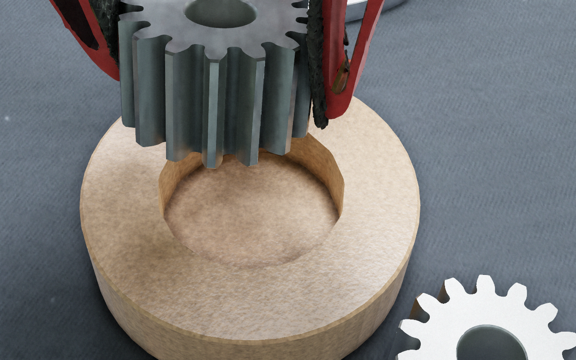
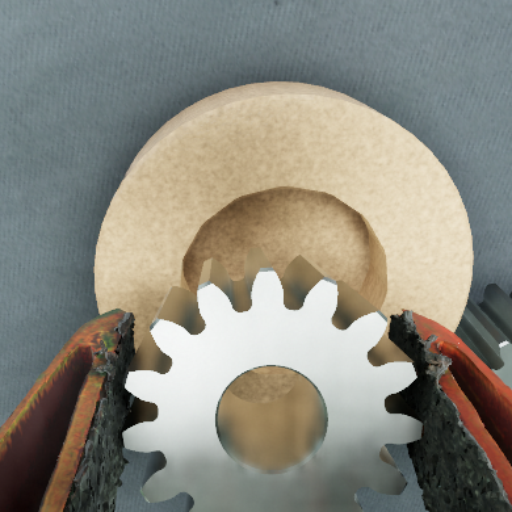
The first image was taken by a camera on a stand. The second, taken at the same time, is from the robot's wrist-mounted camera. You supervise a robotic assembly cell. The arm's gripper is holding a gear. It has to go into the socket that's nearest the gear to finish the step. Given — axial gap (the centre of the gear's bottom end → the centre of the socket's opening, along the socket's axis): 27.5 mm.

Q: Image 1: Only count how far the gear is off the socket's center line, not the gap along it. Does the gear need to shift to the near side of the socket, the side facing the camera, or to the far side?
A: near
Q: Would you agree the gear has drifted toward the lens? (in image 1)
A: No
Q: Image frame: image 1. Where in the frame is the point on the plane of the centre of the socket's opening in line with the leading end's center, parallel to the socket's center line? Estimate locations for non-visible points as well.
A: (220, 185)
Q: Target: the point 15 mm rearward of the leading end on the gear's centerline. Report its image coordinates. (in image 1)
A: (218, 54)
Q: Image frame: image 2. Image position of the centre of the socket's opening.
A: (283, 286)
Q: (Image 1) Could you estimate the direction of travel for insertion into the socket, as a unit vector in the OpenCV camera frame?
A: [-0.04, 0.60, 0.80]
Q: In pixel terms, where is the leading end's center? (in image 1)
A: (216, 113)
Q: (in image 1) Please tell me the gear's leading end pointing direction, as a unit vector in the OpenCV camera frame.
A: [-0.08, 0.79, 0.60]
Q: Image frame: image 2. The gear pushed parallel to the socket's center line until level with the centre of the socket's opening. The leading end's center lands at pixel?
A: (249, 293)
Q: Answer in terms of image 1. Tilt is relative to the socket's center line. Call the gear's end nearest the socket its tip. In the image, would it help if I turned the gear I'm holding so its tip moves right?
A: Yes
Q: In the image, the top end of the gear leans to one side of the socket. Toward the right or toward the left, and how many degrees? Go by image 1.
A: Toward the right, 4°
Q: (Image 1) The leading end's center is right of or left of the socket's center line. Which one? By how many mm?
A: 8 mm left
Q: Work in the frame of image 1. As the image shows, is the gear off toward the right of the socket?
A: No
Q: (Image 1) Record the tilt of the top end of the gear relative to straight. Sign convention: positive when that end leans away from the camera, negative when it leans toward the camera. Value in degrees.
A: 16°
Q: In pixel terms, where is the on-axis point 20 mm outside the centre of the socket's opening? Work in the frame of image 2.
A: (296, 333)
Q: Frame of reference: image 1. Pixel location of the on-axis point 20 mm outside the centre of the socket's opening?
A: (251, 137)
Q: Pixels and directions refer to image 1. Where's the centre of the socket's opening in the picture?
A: (251, 187)
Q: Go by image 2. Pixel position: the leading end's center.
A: (259, 362)
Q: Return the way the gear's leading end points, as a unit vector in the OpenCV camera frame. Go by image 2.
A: [0.01, -0.08, 1.00]
